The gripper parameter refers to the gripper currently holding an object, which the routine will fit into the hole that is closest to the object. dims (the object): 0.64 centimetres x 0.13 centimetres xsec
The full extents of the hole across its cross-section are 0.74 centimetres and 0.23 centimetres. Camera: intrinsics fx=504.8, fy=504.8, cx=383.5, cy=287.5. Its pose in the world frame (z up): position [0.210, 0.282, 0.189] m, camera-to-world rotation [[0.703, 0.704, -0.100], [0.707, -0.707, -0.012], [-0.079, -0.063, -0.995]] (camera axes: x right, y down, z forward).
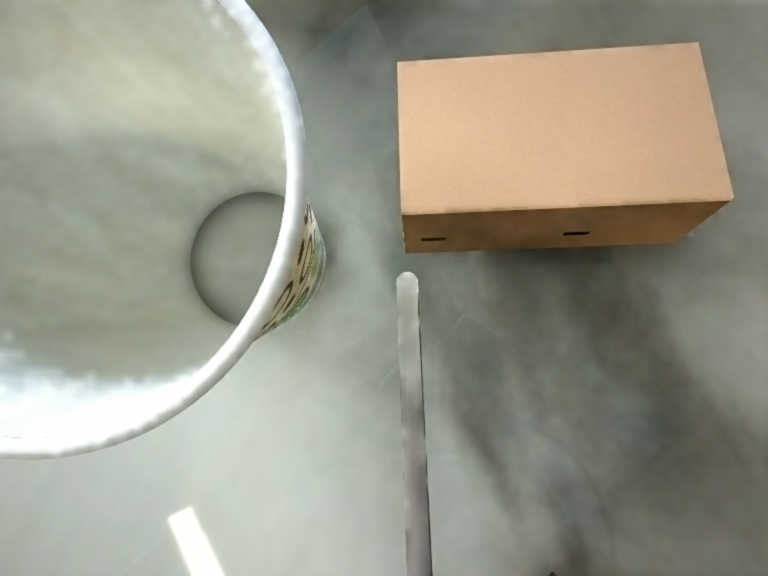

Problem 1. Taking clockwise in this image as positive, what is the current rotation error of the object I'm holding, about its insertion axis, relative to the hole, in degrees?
-16.3°
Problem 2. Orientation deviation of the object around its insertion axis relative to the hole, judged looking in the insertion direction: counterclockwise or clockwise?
counterclockwise
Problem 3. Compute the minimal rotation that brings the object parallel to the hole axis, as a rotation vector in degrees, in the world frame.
[1, 0, -1]
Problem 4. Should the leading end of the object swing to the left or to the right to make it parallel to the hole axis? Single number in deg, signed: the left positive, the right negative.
-0.8
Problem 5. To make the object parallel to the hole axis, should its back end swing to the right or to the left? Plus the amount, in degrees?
0.8 degrees left
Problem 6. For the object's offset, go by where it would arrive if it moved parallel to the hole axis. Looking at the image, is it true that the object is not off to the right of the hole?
Yes
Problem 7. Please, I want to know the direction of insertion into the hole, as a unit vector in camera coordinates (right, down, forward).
[-0.01, -0.96, 0.28]
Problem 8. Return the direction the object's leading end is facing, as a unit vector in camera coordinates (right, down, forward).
[-0.03, -0.96, 0.29]
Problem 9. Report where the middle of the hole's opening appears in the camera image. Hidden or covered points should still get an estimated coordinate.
(433, 239)
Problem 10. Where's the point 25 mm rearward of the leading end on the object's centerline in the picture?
(410, 357)
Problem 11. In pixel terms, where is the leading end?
(406, 272)
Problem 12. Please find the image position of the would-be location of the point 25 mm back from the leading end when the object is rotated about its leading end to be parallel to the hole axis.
(408, 357)
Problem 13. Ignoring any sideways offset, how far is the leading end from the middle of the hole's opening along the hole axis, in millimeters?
9.9 mm
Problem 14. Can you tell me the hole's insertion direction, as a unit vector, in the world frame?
[-0.71, 0.67, -0.22]
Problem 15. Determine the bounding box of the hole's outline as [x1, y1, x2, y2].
[420, 237, 445, 241]
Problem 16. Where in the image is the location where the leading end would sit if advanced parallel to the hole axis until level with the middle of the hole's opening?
(405, 240)
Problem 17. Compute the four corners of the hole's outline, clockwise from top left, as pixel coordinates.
(420, 238), (445, 237), (445, 240), (420, 241)
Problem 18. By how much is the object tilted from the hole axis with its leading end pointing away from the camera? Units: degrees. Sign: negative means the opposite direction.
+0.7
